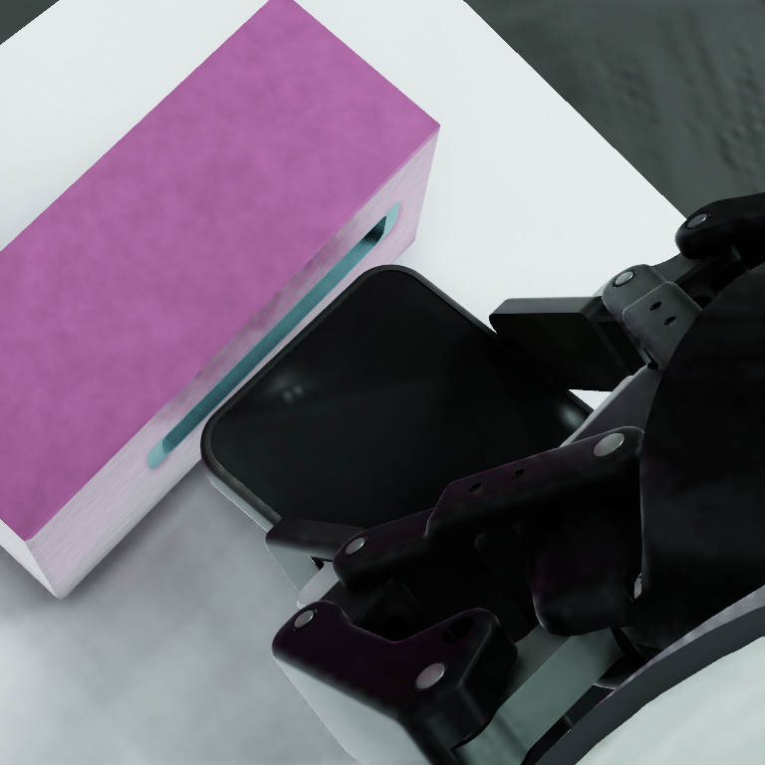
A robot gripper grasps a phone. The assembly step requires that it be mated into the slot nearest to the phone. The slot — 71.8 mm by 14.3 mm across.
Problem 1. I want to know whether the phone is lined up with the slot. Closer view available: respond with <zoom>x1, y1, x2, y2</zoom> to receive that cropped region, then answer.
<zoom>120, 140, 530, 550</zoom>
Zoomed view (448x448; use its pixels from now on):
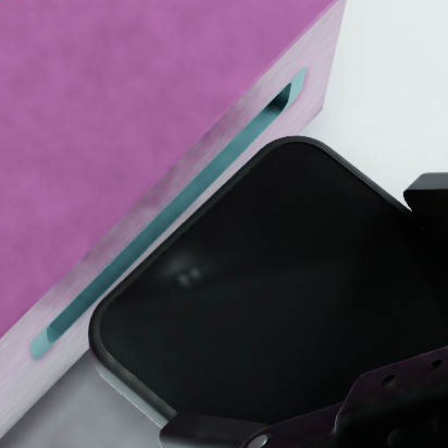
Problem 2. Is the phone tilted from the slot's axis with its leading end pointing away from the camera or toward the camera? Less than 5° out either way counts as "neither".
Away
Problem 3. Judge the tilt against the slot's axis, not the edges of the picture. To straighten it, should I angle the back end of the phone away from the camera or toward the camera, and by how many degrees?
Away from the camera, 6 degrees
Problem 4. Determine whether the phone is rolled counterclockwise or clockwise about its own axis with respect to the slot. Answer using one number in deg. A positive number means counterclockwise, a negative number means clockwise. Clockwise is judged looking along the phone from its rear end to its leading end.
-7
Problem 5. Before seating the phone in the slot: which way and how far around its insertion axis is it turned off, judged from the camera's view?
clockwise 7°
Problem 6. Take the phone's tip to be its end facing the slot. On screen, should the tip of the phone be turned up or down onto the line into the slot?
up
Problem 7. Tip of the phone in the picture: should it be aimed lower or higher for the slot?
higher
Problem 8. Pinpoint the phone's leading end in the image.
(182, 230)
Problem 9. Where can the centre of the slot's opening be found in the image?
(171, 212)
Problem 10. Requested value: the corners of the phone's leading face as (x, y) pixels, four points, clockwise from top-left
(83, 313), (277, 130), (274, 153), (85, 334)
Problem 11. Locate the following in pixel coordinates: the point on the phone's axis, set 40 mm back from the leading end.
(331, 352)
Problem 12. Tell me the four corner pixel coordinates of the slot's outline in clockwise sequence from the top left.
(292, 80), (287, 106), (49, 347), (45, 328)
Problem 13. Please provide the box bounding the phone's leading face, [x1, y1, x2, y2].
[83, 130, 277, 334]
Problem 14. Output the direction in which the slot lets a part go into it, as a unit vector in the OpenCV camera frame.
[-0.74, -0.65, 0.15]
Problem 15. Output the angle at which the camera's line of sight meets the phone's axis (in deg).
72°
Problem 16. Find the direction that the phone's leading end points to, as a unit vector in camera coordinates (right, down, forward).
[-0.75, -0.61, 0.26]
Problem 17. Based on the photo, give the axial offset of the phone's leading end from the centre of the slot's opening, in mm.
4 mm
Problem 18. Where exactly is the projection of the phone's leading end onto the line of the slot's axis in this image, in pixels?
(185, 225)
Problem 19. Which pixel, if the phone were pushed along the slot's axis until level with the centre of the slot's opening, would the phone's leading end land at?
(168, 218)
